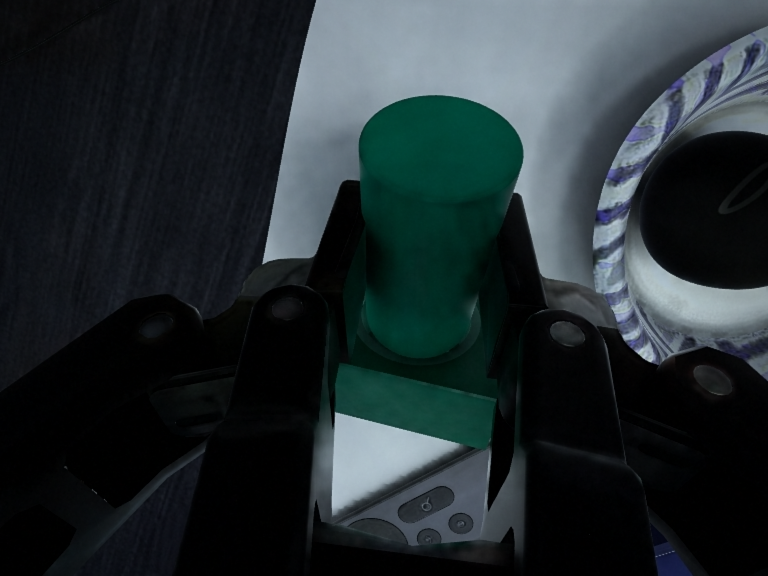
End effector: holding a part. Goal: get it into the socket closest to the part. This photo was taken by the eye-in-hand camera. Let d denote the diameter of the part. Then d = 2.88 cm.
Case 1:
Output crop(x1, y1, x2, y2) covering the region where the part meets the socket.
crop(180, 30, 610, 460)
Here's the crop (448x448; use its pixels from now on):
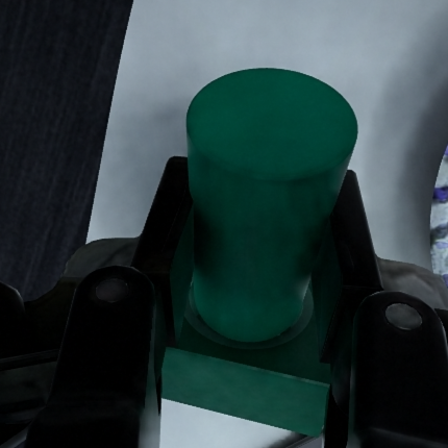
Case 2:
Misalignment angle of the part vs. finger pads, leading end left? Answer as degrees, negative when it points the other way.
0
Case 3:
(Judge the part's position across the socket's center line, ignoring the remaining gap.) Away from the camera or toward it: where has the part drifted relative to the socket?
Toward it
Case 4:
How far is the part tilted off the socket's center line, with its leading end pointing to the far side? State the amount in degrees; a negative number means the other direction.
14
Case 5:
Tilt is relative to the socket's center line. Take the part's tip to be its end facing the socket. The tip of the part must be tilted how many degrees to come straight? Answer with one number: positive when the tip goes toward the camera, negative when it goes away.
+14°
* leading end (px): [247, 294]
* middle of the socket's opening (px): [246, 296]
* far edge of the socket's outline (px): [250, 259]
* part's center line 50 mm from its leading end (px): [267, 152]
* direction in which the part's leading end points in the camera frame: [-0.01, 0.56, 0.83]
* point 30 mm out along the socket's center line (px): [256, 207]
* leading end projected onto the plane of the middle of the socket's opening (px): [246, 305]
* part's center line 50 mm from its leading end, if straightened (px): [268, 116]
